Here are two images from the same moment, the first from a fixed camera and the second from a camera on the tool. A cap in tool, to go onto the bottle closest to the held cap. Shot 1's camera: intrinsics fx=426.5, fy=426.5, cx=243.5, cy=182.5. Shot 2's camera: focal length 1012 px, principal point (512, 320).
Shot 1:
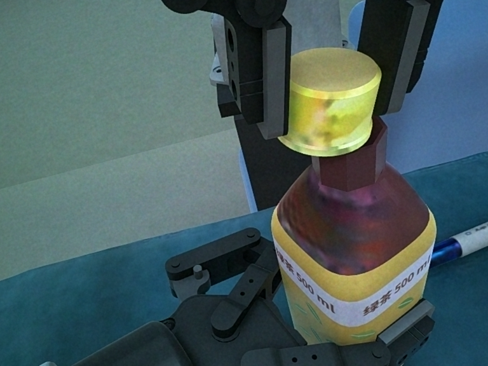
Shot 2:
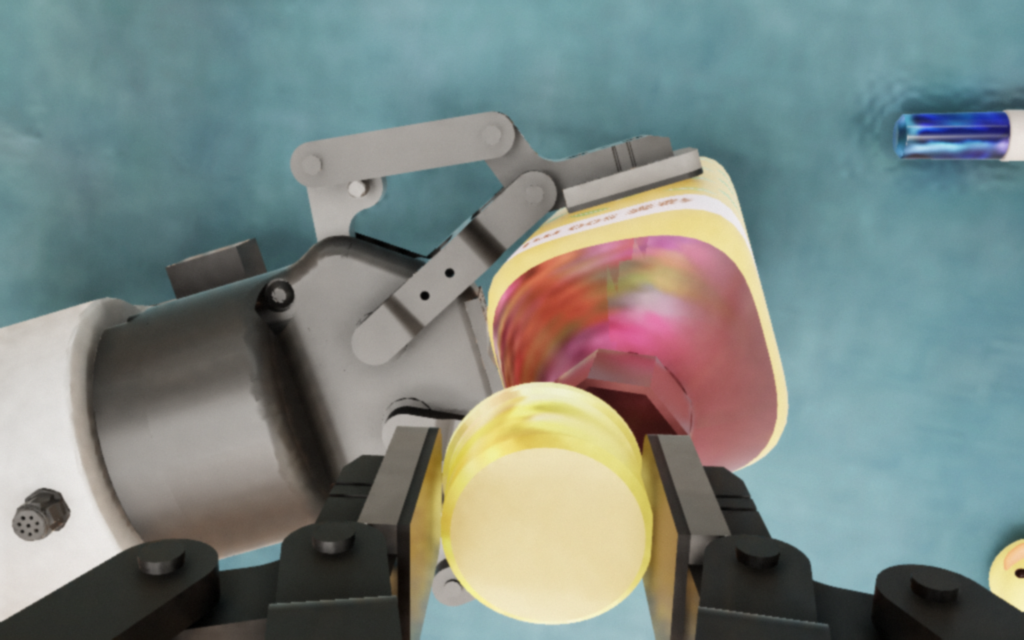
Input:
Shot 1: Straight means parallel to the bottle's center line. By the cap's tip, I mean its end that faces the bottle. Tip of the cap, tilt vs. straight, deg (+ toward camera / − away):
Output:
4°
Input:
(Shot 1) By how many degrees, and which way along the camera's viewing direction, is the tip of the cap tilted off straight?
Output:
4° toward the camera
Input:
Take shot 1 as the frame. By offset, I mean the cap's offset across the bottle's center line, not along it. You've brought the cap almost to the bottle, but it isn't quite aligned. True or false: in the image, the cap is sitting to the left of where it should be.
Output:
True
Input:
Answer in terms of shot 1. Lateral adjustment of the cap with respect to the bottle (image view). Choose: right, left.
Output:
Right
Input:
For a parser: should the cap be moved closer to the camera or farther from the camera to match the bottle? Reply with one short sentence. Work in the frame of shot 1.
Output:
It should be moved farther from the camera.
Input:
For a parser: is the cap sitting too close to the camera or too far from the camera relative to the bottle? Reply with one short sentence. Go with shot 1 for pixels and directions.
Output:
It is too close to the camera.
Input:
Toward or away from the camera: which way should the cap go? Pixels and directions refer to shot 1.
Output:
Away from the camera
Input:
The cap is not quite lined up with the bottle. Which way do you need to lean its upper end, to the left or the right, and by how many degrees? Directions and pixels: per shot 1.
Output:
To the left, 9°
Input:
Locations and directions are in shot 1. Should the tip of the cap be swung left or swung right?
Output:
It should be swung right.
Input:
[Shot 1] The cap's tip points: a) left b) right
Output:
a
